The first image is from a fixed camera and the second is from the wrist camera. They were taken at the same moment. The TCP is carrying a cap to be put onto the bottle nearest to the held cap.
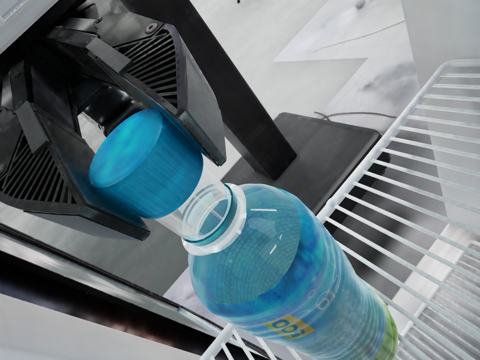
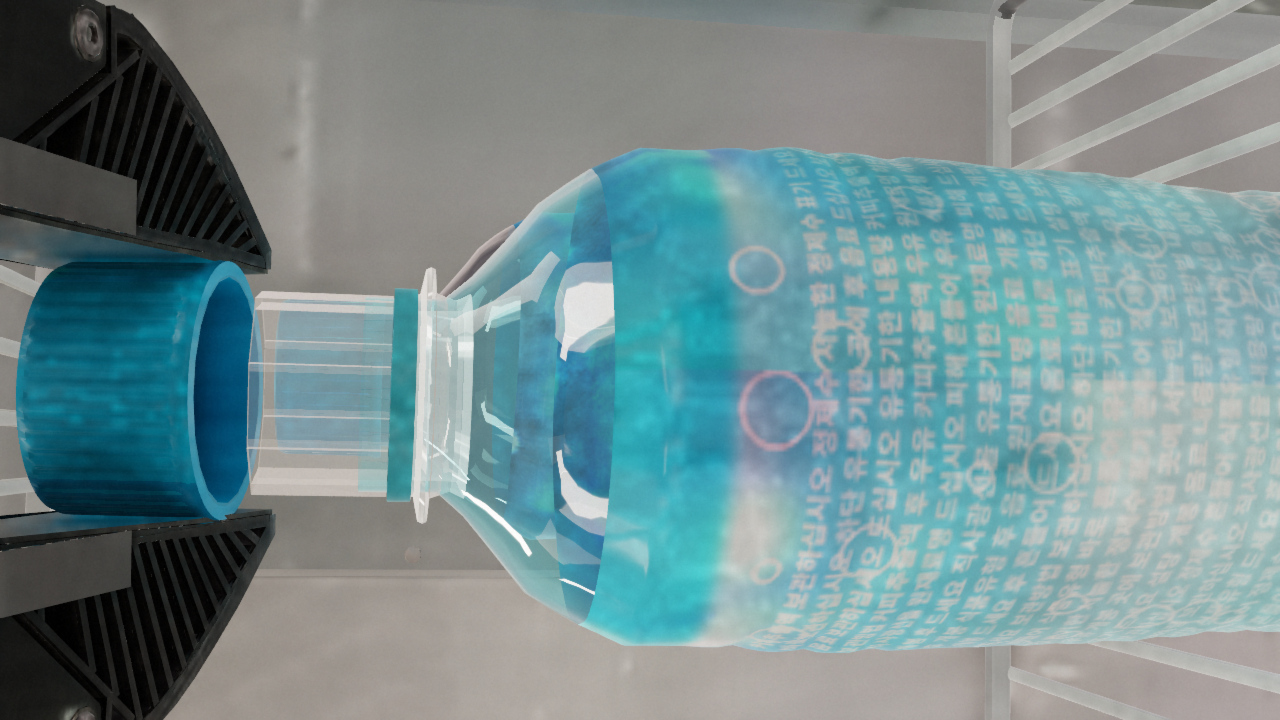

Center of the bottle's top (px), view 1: [175, 187]
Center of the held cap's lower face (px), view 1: [167, 179]
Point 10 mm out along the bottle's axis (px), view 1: [154, 170]
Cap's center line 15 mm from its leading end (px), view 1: [136, 154]
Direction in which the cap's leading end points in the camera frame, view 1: [0.46, 0.52, 0.72]
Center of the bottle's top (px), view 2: [256, 391]
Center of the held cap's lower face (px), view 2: [229, 390]
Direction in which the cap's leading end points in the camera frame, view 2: [1.00, 0.01, 0.00]
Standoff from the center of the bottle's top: 2.8 mm
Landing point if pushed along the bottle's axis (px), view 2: [253, 391]
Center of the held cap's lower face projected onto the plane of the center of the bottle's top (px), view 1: [172, 183]

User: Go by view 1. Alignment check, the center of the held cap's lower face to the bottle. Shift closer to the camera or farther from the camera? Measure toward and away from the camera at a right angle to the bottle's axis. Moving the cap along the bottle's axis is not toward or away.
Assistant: Closer

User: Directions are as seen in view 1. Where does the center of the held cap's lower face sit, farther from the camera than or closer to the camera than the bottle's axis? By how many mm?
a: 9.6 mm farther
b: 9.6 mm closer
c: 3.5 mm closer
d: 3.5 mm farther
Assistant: d

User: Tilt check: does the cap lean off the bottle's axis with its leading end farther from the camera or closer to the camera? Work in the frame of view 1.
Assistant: Farther

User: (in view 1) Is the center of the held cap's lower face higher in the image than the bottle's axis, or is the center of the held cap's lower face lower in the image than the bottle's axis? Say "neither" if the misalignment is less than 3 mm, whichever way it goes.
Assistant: neither

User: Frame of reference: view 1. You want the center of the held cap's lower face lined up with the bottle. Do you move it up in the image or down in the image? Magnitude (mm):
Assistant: 0.4 mm down
